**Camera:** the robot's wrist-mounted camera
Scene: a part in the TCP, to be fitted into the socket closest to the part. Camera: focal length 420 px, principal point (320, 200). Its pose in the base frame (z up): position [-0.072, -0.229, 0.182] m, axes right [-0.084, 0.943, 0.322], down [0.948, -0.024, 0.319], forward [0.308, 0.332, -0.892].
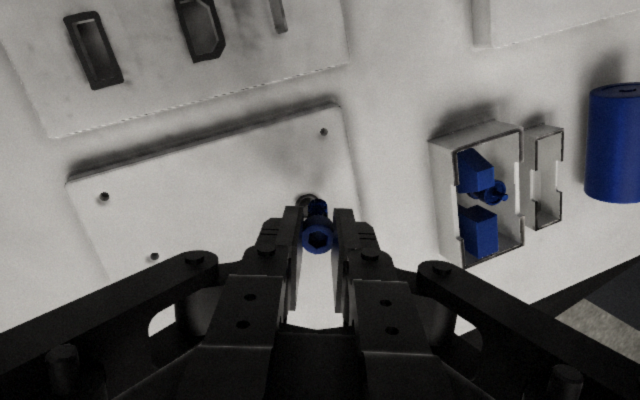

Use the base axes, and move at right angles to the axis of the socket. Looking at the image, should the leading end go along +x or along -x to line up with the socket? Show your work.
Move right ≈ -1.5 mm, along [-0.09, 1.00, 0.00]
Move toward the bottom of the picture ≈ 2.9 mm, along [1.00, 0.09, 0.00]
x: -1.5 × -0.09 + 2.9 × 1.0 = 3.0 mm
Answer: +x

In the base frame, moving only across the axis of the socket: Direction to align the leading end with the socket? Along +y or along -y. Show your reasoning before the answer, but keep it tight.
Move right ≈ -1.5 mm, along [-0.09, 1.00, 0.00]
Move toward the bottom of the picture ≈ 2.9 mm, along [1.00, 0.09, 0.00]
y: -1.5 × 1.0 + 2.9 × 0.09 = -1.2 mm
Answer: -y

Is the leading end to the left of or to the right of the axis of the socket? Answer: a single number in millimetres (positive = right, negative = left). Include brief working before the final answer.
Leading end at (317, 206), socket at (307, 206)
Gap along the axis ≈ 9.6 mm
Pushed straight in, it lands at (310, 199)
Its miss has a component of 3.3 px right
Scale that way ≈ 2.16 px/mm
Offset = 3.3 / 2.16 = 1.5 mm
Answer: +1.5

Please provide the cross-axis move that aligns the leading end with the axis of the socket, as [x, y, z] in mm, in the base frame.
[3.1, -1.2, 0.0]

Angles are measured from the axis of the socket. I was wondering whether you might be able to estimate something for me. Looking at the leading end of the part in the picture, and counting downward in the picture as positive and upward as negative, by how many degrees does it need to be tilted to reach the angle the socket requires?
+5°

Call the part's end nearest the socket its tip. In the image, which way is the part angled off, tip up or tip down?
Tip up

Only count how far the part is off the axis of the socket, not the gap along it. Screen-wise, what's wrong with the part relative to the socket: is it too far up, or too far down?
It's too far up on the screen.

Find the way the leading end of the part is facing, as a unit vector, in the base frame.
[-0.11, 0.31, -0.95]

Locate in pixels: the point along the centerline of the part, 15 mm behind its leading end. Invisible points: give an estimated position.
(317, 223)

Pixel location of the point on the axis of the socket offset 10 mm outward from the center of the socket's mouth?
(314, 213)

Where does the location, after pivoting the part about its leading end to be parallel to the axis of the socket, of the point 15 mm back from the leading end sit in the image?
(329, 219)
